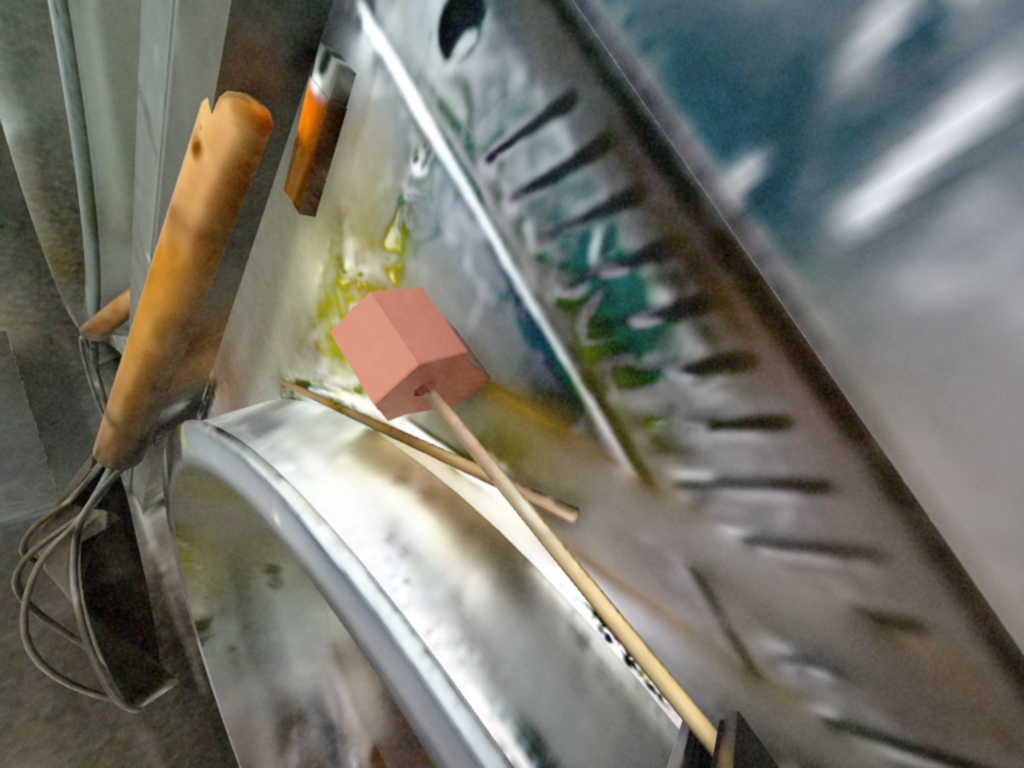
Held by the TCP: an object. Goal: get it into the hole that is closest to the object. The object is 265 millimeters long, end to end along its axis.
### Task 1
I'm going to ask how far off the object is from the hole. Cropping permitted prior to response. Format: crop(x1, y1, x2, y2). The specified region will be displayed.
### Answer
crop(380, 340, 500, 460)
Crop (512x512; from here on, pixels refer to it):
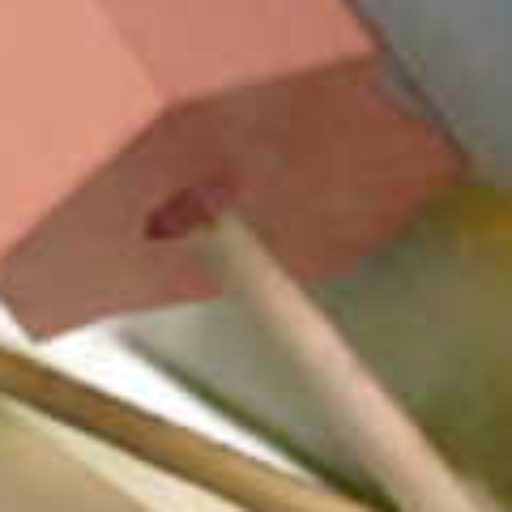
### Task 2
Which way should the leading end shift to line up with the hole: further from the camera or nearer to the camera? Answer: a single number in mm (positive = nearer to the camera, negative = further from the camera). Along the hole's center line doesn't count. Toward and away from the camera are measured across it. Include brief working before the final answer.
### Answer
Leading end at (209, 222), hole at (198, 204)
Gap along the axis ≈ 1.7 mm
Pushed straight in, it lands at (198, 205)
Its miss has a component of 1.5 px further from the camera
Scale that way ≈ 4.41 px/mm
Offset = 1.5 / 4.41 = 0.3 mm
Final answer: 0.3
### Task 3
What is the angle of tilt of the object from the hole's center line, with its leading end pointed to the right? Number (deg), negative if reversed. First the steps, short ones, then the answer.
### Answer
Leading end at (209, 222)
20 mm back along its center line: (363, 411)
If it were straight, that would be at (342, 425)
The difference has a component of 25.0 px to the right
At about 13.01 px/mm, that's 25.0 / 13.01 = 1.9 mm
Its rear end leans asin(1.9 / 20) = 5° that way, so its leading end points to the left
Final answer: -5
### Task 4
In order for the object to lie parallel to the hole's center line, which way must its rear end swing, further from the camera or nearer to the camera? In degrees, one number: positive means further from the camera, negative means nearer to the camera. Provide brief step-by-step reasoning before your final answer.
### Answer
If it were straight, the object would be seen about 70° from end-on
It's seen about 73° from end-on
Its rear end leans 73 - 70 = 3° further from the camera, so its leading end points nearer to the camera
Final answer: -3
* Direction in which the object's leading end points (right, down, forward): [-0.65, -0.74, 0.17]
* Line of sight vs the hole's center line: 69°
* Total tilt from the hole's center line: 6°
